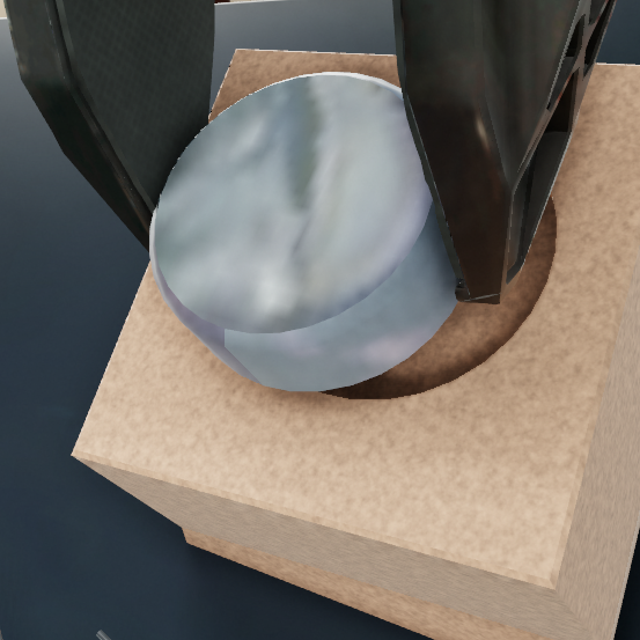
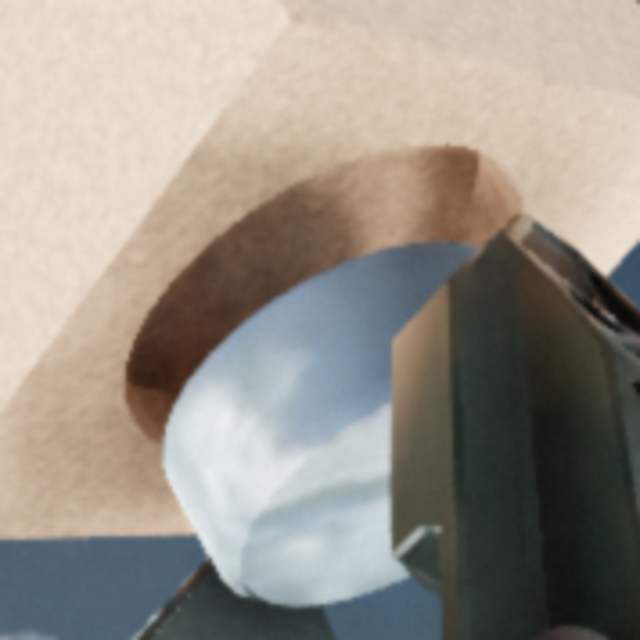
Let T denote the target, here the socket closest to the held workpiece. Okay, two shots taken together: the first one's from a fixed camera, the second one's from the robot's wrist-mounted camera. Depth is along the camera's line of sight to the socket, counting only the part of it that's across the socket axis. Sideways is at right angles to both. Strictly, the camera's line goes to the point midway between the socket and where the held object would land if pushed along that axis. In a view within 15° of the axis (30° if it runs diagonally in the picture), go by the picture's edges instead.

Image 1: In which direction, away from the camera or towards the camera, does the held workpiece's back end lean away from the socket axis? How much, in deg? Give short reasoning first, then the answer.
If it were straight, the held workpiece would be seen about 35° from end-on
It's seen about 36° from end-on
Its back end leans 36 - 35 = 1° away from the camera, so its leading end points towards the camera
Final answer: away, 1 degree
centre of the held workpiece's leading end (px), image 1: (328, 253)
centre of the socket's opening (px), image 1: (386, 244)
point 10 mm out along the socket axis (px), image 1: (360, 203)
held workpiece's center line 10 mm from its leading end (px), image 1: (298, 212)
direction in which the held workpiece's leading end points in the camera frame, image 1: [0.43, 0.49, 0.76]
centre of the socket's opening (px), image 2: (330, 309)
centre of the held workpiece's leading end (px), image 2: (342, 377)
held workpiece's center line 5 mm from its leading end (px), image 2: (368, 418)
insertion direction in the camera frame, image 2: [-0.49, -0.73, 0.47]
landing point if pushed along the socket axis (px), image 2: (326, 351)
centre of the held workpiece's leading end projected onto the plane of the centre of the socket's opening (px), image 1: (337, 266)
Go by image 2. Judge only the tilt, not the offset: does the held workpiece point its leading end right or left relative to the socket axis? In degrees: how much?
right, 1 degree
